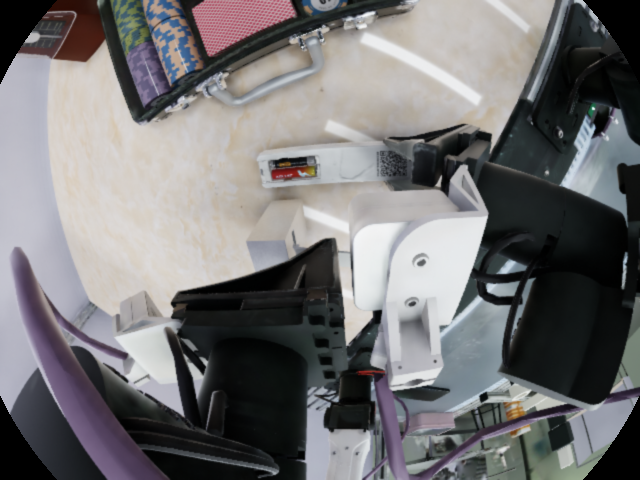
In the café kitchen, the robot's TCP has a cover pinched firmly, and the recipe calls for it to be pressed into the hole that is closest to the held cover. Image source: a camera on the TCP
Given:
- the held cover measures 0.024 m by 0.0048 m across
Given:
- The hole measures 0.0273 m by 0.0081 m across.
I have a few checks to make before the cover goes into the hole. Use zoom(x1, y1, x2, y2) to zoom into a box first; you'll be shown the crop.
zoom(250, 200, 360, 310)
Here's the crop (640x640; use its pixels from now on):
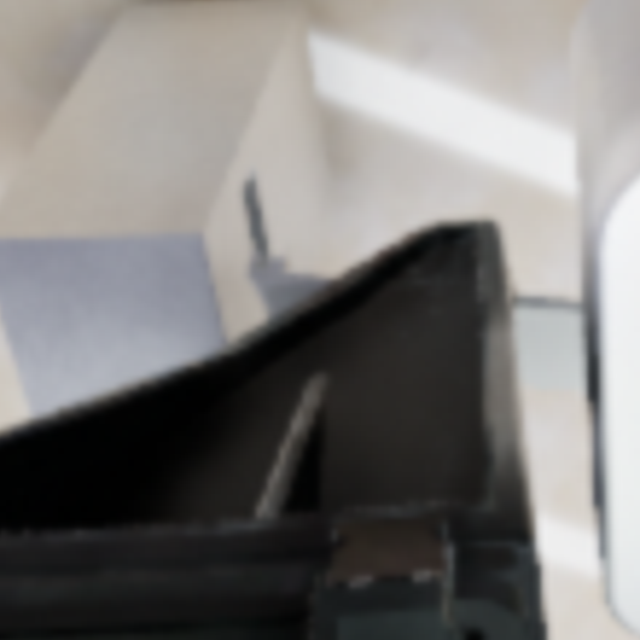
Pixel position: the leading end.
(274, 308)
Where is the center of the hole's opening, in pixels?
(261, 249)
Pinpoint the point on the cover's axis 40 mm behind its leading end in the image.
(533, 334)
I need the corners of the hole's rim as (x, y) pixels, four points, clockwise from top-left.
(252, 164), (278, 303), (269, 332), (242, 191)
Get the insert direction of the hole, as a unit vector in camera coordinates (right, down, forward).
[-0.99, 0.03, 0.15]
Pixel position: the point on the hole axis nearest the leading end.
(297, 248)
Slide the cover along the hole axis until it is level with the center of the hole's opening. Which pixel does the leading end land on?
(236, 308)
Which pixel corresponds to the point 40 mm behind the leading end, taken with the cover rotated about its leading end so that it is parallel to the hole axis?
(542, 303)
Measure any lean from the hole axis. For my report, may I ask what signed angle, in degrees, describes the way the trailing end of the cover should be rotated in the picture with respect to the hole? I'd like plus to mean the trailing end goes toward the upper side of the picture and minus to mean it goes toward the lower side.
+6°
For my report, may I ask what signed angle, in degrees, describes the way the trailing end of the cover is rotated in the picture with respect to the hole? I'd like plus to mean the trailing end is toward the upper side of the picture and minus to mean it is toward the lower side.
-6°
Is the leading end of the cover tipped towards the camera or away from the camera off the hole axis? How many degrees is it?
Away, 11 degrees
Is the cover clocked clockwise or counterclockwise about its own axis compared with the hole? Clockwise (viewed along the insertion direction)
Counterclockwise
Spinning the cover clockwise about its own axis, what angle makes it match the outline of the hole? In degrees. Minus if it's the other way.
+23
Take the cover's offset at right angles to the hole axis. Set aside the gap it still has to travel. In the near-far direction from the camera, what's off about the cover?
It's too near the camera.
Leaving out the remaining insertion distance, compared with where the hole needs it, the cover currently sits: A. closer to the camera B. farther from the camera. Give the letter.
A
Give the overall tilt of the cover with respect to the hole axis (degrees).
13 degrees
